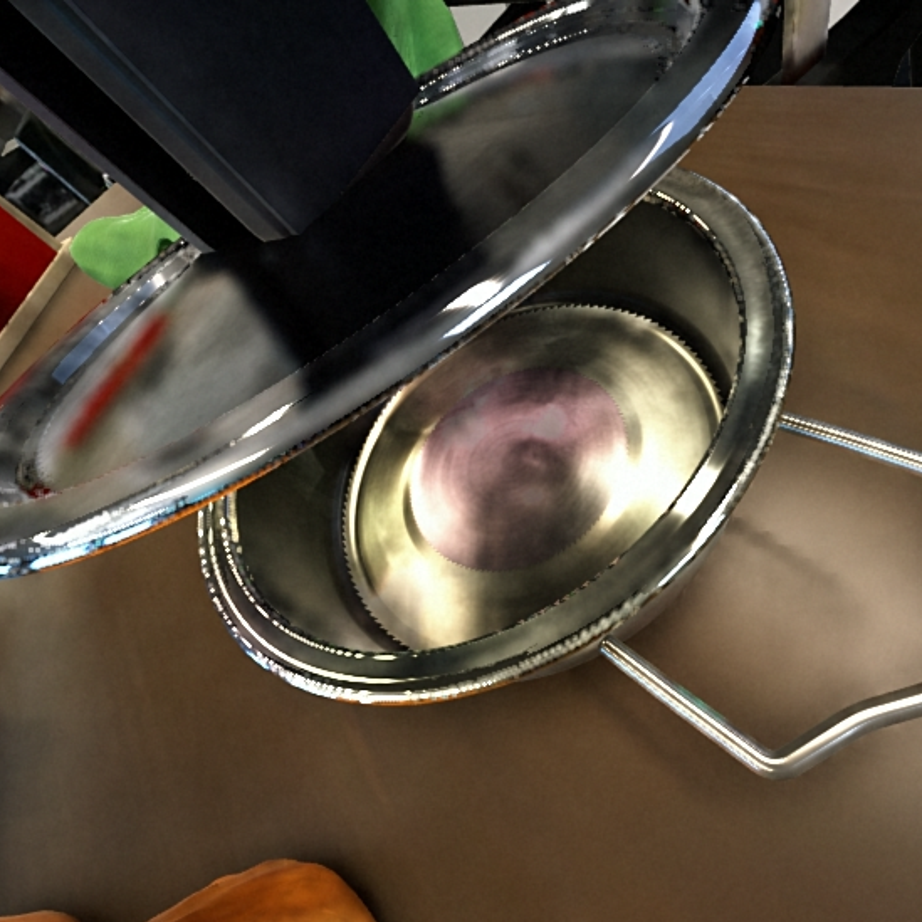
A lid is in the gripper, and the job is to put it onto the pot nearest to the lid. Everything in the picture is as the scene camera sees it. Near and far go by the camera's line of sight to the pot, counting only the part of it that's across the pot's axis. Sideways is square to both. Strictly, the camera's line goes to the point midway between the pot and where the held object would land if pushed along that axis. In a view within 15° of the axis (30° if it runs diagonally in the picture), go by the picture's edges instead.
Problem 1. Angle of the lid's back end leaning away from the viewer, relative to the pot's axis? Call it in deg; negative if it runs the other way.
10

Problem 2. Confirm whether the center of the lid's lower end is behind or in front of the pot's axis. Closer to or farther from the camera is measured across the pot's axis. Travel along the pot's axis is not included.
behind
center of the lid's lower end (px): [328, 228]
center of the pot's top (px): [436, 364]
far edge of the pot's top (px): [348, 253]
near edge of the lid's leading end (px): [432, 350]
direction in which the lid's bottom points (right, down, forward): [0.42, 0.60, 0.68]
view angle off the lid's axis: 79 deg
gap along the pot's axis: 24.6 mm
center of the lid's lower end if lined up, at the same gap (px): [332, 231]
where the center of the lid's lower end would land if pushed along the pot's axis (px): [432, 361]
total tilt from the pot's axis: 10 deg
